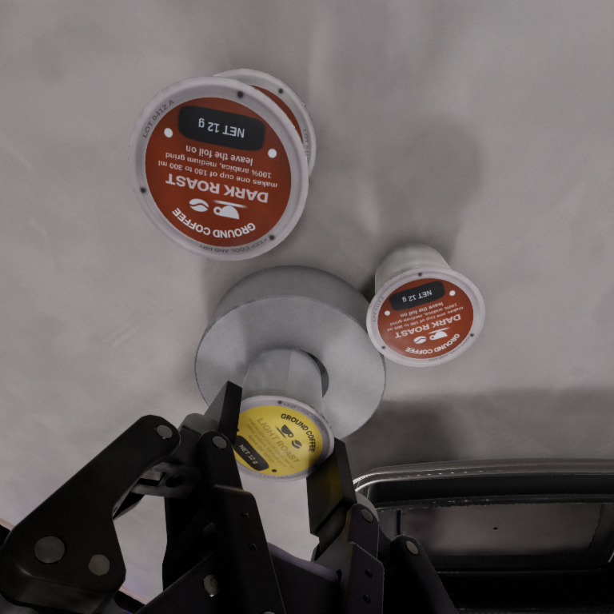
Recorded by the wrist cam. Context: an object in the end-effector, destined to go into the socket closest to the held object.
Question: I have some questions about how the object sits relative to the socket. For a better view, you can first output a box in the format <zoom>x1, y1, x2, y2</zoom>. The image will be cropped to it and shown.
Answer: <zoom>200, 310, 380, 490</zoom>
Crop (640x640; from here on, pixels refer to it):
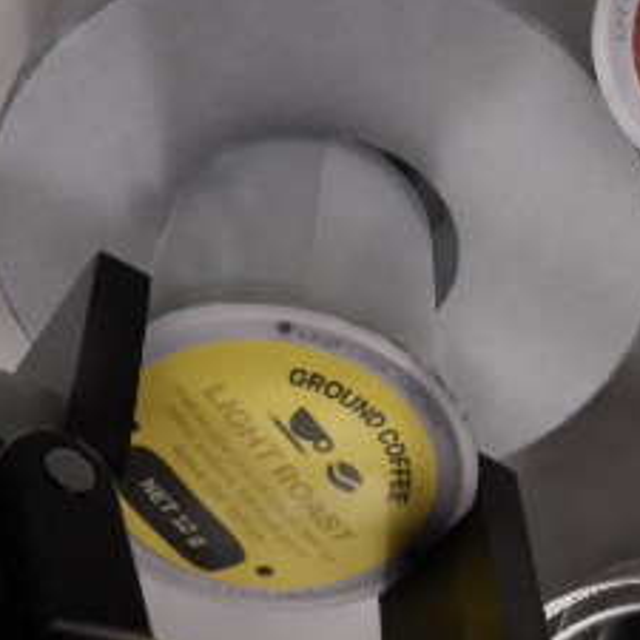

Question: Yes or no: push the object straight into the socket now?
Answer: No. Shift the object 2.8 mm right and 3.0 mm to the far side. Then slide it straight in.
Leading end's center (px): (301,232)
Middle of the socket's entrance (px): (318,249)
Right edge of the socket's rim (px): (457,271)
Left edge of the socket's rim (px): (179,227)
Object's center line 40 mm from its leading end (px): (269,439)
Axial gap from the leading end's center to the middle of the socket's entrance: 0.6 mm
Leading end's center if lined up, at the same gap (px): (318,251)
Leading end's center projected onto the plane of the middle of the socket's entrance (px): (302,230)
